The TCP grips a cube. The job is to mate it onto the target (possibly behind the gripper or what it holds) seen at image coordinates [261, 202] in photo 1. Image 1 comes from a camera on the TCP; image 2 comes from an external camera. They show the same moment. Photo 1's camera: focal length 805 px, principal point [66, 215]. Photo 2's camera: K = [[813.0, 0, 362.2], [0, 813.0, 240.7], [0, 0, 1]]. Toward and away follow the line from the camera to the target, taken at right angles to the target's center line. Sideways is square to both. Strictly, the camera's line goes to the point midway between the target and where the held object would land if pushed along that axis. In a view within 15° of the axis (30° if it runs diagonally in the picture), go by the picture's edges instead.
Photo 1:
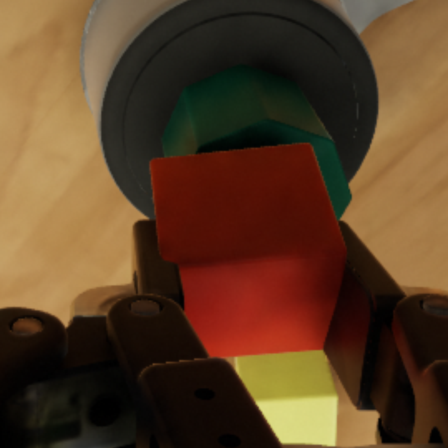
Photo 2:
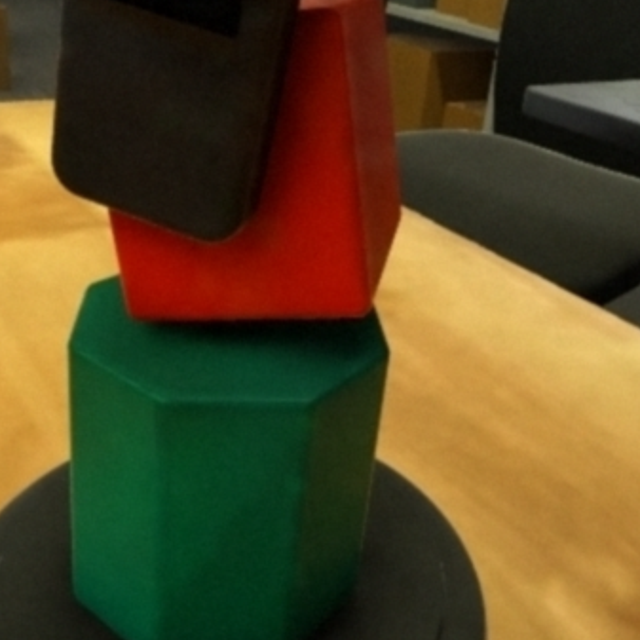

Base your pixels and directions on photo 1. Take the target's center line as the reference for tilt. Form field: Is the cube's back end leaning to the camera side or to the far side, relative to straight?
The back end leans 12° to the far side.

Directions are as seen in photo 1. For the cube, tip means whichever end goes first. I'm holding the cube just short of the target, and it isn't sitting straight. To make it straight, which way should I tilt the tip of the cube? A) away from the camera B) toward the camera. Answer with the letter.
A

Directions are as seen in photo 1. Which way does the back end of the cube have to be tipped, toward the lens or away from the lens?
Toward the lens

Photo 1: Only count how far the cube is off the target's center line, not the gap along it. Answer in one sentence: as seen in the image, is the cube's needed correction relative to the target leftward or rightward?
Its needed correction is rightward.

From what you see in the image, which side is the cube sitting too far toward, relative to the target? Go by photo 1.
The left

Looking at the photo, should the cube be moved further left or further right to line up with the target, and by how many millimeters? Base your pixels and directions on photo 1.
Further right, 6.3 mm

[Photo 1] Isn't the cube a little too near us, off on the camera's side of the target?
Yes

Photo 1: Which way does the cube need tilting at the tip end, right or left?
Left

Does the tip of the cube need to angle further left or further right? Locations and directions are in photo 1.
Further left

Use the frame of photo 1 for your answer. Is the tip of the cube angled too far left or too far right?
Too far right

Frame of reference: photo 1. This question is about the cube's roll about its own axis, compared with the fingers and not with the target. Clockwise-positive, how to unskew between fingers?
+7°

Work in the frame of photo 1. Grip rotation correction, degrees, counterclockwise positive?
-7°
